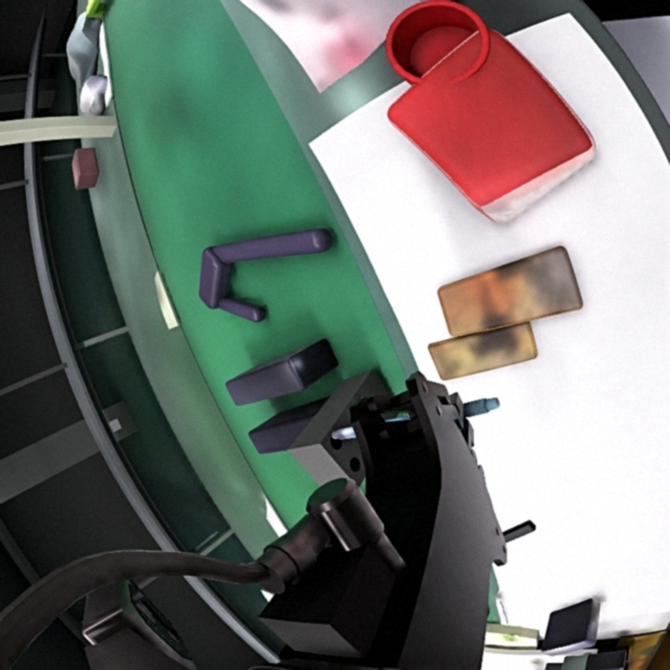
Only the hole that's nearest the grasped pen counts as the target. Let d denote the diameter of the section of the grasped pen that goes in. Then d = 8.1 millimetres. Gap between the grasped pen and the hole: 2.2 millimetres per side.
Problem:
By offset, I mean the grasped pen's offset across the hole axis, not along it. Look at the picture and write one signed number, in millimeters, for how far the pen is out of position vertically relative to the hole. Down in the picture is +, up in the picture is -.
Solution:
-6 mm
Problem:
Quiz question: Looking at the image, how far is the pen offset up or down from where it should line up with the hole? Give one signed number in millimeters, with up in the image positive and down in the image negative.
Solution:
+6 mm
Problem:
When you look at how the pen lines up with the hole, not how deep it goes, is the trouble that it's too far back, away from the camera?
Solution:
No
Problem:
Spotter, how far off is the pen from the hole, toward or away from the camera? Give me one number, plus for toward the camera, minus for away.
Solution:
+4 mm
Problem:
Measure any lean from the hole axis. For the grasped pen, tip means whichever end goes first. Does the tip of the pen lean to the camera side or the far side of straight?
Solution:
It leans to the far side, by 5°.
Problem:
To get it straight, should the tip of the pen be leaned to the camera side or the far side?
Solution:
Lean it 5° to the camera side.
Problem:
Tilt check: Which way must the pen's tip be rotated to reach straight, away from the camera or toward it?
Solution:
The tip must be rotated 5° toward the camera.
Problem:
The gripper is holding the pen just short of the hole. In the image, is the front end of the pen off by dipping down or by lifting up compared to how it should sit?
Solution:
up
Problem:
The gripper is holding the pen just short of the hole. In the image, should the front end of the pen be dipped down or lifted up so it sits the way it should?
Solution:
down
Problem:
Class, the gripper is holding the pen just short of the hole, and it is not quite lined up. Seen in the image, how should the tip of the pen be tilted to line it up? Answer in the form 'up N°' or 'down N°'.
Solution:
down 3°
